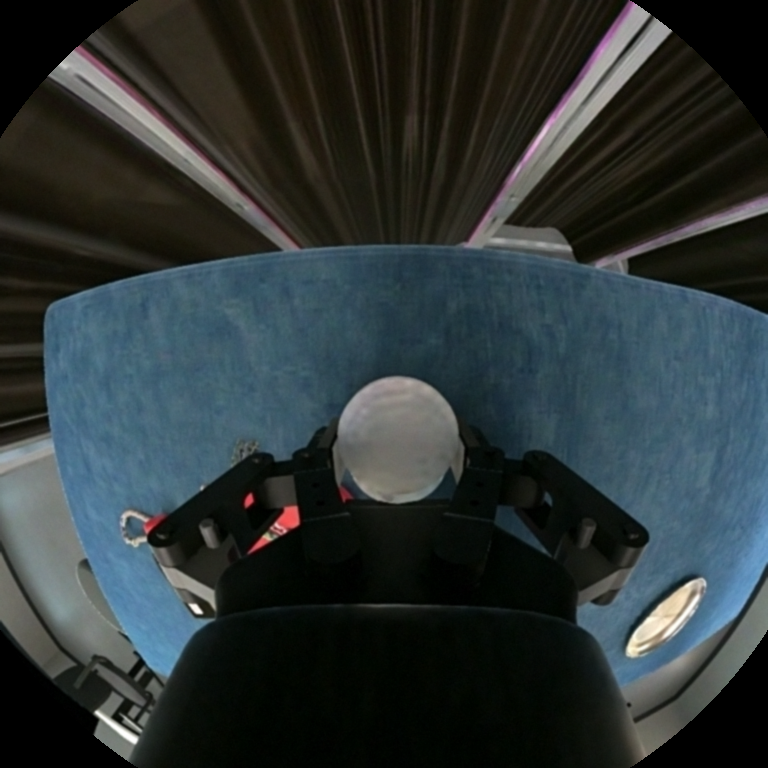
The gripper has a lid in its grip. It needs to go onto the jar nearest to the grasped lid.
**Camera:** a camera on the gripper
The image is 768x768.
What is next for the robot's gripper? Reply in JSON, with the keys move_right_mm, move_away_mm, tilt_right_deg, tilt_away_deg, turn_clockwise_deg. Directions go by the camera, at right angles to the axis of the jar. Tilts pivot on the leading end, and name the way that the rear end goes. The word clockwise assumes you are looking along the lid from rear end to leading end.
{"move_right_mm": 0.1, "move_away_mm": 14.9, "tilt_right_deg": 0, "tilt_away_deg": 0, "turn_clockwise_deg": 0}
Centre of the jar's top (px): (398, 460)
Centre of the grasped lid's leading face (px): (398, 433)
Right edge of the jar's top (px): (448, 460)
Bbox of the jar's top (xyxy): [347, 411, 448, 504]
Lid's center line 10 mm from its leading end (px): (398, 440)
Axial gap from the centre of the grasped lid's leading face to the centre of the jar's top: 5 mm
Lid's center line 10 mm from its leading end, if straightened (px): (398, 440)
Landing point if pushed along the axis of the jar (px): (398, 430)
